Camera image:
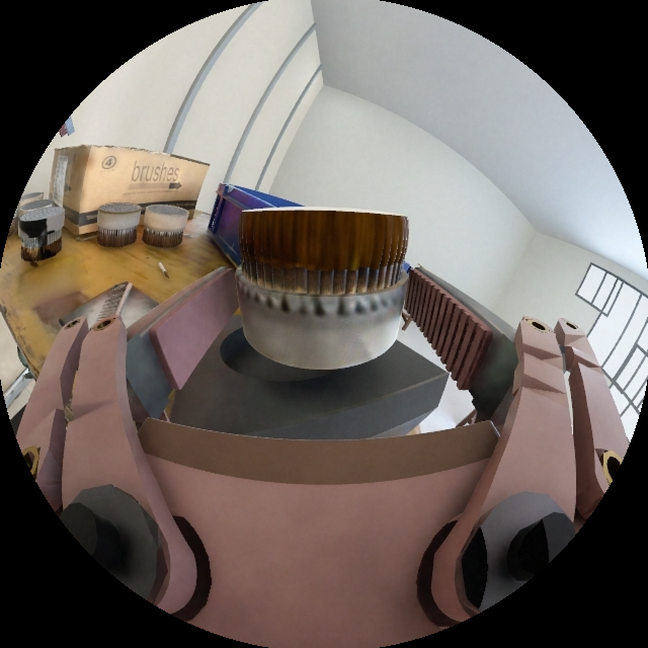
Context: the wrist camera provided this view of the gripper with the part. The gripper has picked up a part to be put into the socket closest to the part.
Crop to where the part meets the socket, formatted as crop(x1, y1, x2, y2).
crop(220, 160, 560, 500)
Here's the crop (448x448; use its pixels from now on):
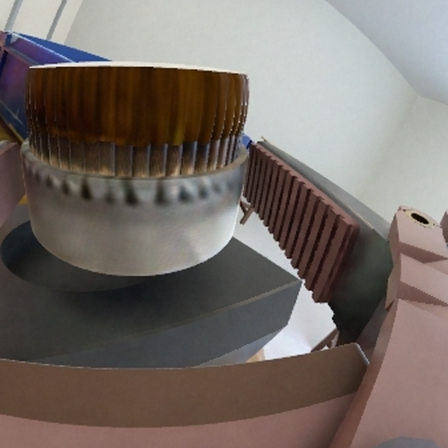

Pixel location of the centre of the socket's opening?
(90, 239)

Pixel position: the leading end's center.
(132, 209)

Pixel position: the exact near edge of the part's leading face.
(142, 277)

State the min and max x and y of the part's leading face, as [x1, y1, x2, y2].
[31, 171, 234, 277]

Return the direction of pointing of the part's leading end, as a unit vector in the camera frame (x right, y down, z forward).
[-0.03, 0.86, 0.51]

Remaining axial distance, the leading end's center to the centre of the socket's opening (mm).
19.7 mm

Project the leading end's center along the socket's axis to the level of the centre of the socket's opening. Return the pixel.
(131, 252)

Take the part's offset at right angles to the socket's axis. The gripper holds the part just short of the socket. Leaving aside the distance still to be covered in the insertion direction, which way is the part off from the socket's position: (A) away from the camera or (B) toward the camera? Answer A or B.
B

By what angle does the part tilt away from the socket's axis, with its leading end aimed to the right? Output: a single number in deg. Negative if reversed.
1

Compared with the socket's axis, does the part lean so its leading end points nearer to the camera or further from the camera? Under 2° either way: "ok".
further
